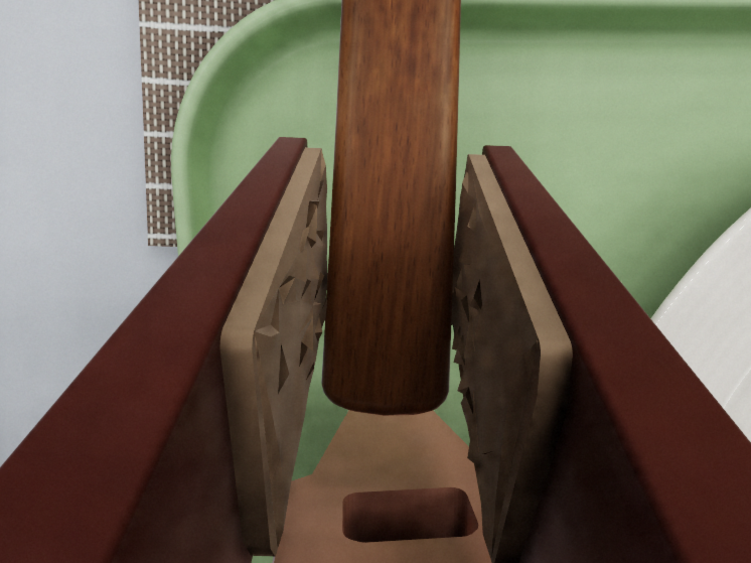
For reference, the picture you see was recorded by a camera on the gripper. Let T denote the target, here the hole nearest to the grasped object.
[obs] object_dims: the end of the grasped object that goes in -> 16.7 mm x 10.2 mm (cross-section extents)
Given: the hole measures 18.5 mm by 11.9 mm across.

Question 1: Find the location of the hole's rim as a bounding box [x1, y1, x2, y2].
[342, 486, 482, 544]

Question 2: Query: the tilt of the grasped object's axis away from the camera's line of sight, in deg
72.1

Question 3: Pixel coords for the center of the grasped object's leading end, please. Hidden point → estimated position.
(385, 408)

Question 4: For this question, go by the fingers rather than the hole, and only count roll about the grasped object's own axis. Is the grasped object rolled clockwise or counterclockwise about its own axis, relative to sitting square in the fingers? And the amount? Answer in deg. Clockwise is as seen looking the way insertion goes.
0.2° clockwise

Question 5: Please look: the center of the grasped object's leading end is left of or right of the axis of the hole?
left

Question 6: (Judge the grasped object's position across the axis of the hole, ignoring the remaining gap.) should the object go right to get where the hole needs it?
yes

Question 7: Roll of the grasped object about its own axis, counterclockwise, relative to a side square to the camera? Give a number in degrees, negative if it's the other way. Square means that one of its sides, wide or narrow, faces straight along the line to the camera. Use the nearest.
+0.7

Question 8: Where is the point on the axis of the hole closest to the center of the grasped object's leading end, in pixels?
(406, 408)

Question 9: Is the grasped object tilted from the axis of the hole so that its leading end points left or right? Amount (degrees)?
3.4° left

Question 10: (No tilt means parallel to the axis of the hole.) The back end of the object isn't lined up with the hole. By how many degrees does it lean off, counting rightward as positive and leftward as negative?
+3.4°

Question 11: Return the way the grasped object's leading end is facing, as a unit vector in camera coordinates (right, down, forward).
[-0.04, 1.00, 0.08]

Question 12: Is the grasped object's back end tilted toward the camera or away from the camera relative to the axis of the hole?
away

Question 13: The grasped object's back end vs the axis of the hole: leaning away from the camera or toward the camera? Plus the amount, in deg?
5.2° away

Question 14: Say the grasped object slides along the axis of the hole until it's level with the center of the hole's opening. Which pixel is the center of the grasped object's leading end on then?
(387, 513)

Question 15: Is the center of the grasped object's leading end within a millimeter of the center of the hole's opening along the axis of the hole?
no

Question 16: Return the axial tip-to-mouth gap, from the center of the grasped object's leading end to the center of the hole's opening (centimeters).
1.56

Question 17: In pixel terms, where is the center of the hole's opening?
(408, 512)

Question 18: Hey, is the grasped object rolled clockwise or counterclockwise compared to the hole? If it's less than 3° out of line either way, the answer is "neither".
clockwise

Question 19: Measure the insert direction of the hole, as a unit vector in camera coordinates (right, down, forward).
[0.02, 0.98, 0.17]
